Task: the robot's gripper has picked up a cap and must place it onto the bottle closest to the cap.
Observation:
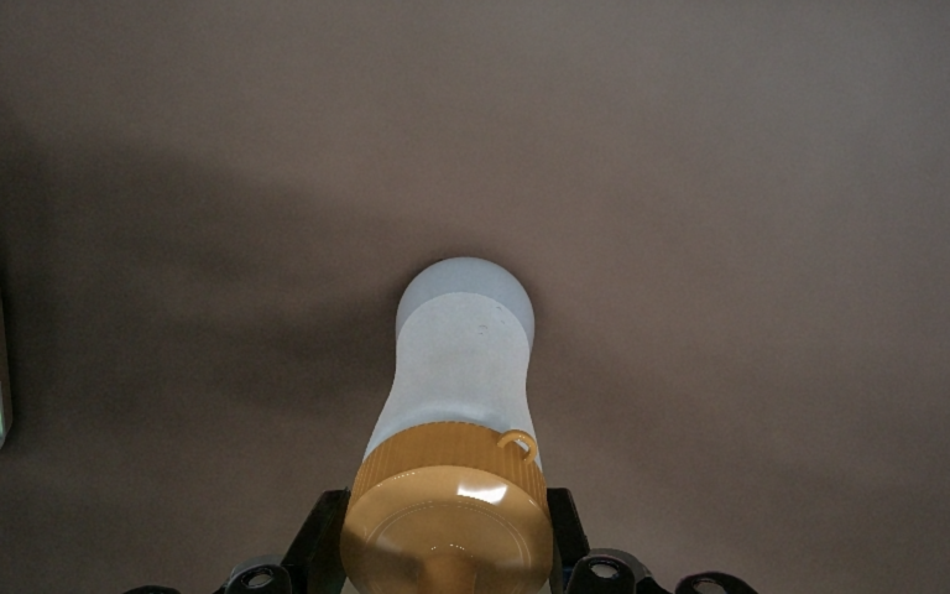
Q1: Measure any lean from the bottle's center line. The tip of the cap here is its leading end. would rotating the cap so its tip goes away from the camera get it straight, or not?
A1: yes
